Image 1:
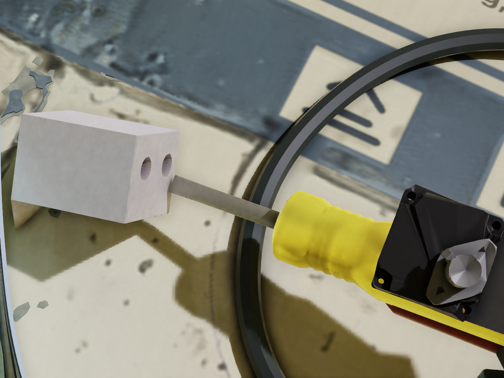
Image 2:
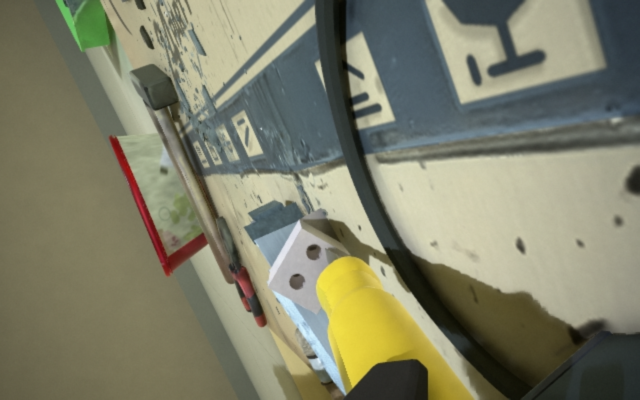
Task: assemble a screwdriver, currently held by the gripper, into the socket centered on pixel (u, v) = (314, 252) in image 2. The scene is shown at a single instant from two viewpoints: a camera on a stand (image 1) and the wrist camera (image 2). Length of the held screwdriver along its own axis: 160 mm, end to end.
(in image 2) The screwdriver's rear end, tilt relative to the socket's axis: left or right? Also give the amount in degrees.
right, 4°
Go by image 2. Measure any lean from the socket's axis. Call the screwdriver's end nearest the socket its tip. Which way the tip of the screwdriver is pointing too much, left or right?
It points too much to the left.
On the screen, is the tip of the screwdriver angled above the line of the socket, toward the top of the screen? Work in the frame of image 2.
Yes
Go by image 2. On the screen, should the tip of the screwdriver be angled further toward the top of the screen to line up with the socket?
No
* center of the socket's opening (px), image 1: (166, 165)
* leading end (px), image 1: (172, 183)
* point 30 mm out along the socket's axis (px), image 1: (245, 181)
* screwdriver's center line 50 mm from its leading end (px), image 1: (296, 227)
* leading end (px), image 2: (329, 252)
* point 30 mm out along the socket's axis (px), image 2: (318, 263)
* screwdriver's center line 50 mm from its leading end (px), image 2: (348, 288)
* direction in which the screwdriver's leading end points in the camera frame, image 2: [-0.14, -0.19, 0.97]
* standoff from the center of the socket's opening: 1.2 mm
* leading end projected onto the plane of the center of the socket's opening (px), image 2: (328, 251)
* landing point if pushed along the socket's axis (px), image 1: (169, 182)
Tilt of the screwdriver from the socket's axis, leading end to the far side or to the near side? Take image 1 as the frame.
far side
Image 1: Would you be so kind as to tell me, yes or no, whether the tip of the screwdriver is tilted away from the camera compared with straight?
Yes
